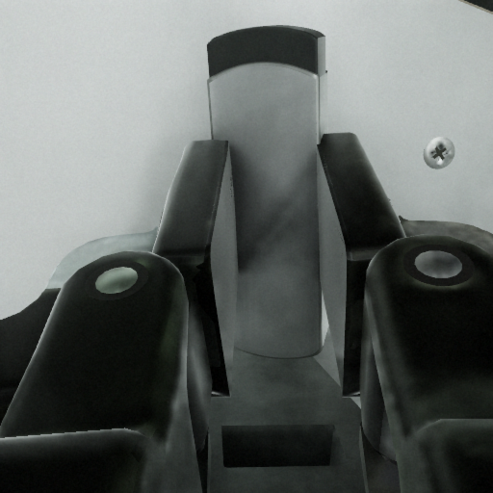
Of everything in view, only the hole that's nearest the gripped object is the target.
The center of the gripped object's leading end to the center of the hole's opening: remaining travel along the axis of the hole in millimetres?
4.9 mm
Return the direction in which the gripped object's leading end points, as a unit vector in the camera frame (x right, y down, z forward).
[0.06, 0.93, 0.36]
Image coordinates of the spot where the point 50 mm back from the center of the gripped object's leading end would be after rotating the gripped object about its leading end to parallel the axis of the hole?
[297, 62]
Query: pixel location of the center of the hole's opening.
[282, 444]
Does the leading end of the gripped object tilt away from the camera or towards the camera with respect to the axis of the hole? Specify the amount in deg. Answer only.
Away, 4°
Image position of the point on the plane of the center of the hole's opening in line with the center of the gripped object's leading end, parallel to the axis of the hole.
[277, 369]
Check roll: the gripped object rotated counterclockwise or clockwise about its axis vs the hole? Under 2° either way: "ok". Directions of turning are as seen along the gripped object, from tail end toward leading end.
Clockwise
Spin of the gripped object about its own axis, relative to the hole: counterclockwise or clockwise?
Clockwise
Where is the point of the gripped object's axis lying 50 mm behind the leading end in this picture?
[267, 63]
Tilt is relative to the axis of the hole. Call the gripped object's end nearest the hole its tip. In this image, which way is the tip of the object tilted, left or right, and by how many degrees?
Right, 5 degrees
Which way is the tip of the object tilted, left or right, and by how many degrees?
Right, 5 degrees
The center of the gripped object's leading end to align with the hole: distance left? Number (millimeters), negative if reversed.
-1.6
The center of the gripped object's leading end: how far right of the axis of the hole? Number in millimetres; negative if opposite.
-1.6
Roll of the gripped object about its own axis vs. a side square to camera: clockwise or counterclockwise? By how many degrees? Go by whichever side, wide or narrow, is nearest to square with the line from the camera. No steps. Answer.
Clockwise, 14°
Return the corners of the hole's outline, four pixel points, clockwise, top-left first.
[221, 425], [334, 424], [349, 465], [223, 467]
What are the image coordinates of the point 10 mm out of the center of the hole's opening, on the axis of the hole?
[286, 386]
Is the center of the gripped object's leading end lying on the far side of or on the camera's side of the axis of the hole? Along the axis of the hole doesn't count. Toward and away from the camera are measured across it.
Far side
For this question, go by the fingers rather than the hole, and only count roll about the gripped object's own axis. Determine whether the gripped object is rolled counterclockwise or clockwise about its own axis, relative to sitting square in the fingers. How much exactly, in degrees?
Clockwise, 14°
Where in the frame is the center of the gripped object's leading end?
[279, 346]
